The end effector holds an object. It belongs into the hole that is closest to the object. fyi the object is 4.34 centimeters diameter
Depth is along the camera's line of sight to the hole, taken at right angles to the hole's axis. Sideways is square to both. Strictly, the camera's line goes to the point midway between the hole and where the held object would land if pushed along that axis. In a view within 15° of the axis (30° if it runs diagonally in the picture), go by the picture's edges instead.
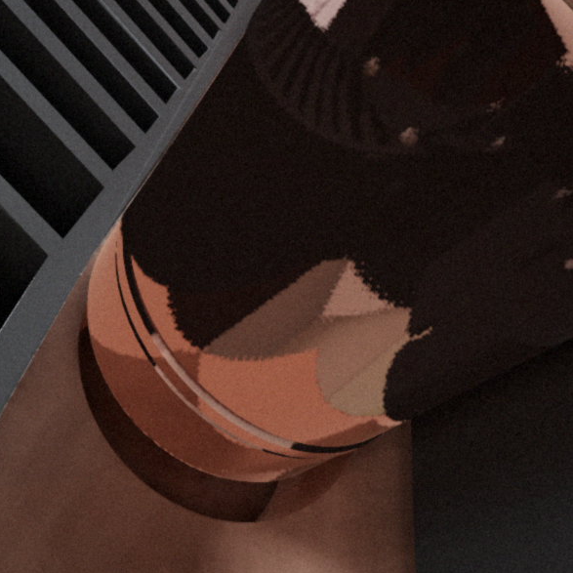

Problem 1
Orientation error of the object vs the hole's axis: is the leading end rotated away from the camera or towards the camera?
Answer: Towards
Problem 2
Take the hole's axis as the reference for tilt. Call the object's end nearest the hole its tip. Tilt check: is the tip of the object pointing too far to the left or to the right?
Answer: left
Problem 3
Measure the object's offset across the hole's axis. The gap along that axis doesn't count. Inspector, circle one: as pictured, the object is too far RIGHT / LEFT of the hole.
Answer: Left
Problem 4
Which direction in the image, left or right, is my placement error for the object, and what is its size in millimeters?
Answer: Left, 3.0 mm
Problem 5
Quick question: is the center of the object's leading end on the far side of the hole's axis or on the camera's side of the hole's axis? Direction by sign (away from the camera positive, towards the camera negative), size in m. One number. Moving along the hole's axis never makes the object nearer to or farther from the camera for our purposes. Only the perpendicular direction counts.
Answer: 0.0004
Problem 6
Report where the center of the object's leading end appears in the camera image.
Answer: [230, 331]
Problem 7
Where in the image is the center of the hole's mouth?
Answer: [235, 356]
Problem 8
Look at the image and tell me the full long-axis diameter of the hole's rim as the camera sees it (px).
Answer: 313 px
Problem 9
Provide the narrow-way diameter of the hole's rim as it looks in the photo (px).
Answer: 256 px
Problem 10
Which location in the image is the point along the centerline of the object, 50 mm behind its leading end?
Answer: [525, 64]
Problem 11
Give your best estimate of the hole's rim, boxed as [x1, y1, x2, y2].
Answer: [78, 232, 361, 521]
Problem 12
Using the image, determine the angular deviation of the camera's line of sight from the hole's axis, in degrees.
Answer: 36.9°
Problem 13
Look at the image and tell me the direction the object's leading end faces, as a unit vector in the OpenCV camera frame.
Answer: [-0.54, 0.54, 0.64]
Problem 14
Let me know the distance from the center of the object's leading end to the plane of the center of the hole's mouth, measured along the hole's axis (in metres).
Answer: 0.0029 m
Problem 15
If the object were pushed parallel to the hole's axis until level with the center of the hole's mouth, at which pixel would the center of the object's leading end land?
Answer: [222, 340]
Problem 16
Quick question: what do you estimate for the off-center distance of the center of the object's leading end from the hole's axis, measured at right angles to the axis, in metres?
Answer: 0.0030 m
